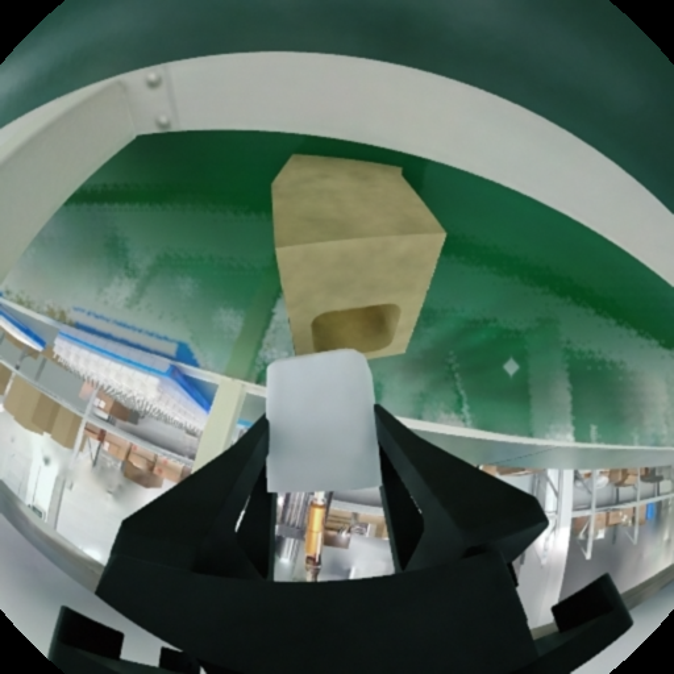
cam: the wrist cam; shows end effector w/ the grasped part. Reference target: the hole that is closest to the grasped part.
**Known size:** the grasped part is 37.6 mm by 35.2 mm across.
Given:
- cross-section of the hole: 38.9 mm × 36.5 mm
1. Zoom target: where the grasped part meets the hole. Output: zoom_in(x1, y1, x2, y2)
zoom_in(140, 260, 440, 560)
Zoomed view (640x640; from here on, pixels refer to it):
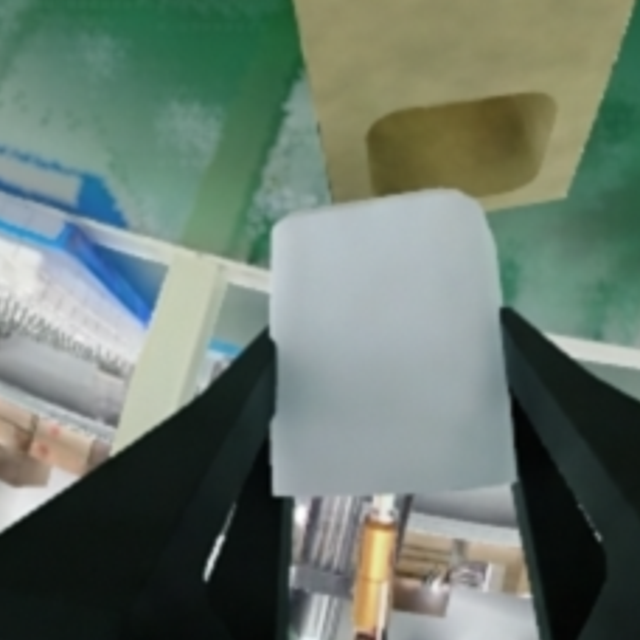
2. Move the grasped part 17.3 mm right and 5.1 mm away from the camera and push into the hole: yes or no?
No. Tilt the grasped part's back end 7.6° right and 5.2° toward the camera, pivoting on its leading end. Twist it 14.8° clockwise, as seen from its back end. Then make that move, and guide it straight in.
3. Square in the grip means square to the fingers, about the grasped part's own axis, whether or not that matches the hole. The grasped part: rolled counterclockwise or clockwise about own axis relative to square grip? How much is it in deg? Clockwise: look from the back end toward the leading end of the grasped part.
counterclockwise, 14.7°
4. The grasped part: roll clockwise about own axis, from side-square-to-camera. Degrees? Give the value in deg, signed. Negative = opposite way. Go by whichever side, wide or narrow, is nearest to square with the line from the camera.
-14.7
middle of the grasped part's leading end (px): (389, 232)
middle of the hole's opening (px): (461, 156)
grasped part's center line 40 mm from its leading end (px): (402, 448)
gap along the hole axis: 16.4 mm
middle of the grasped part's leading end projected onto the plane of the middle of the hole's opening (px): (376, 161)
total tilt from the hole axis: 9.2°
